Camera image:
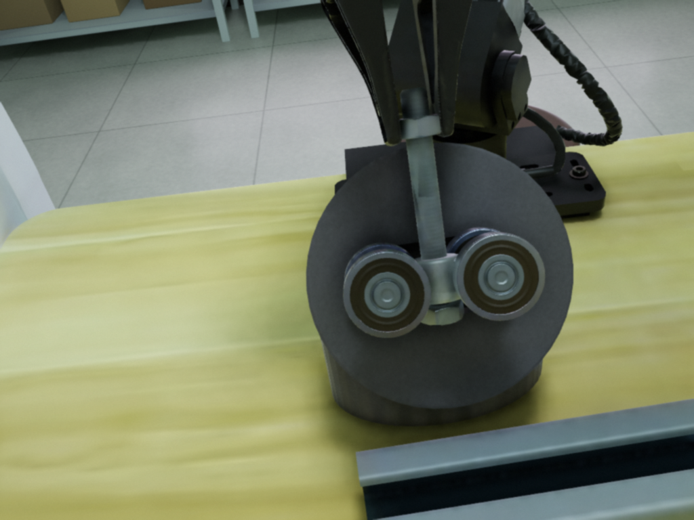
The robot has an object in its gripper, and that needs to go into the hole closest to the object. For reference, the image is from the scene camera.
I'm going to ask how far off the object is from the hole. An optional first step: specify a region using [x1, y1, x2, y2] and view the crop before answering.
[270, 90, 580, 400]
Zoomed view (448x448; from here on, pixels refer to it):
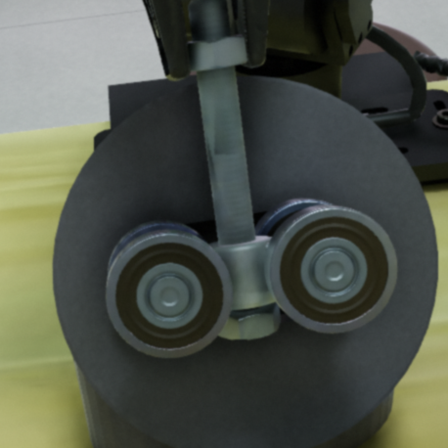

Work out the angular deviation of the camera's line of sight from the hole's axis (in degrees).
11 deg

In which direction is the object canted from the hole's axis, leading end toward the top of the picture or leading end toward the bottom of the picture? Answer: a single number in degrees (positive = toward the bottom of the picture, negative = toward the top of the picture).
-1

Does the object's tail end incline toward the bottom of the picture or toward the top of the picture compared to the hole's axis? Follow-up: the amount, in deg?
down, 1 deg

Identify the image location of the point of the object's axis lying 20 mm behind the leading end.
[239, 271]

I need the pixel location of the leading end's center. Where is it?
[232, 263]

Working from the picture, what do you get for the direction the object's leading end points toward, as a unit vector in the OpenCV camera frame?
[0.01, -0.10, 0.99]

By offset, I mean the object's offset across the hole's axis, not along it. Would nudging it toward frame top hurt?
Yes

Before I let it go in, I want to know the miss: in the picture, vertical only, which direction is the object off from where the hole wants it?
Up

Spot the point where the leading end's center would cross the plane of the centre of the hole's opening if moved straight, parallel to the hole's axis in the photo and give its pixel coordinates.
[231, 262]

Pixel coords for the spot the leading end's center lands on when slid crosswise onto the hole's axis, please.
[246, 272]

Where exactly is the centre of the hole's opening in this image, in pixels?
[246, 271]
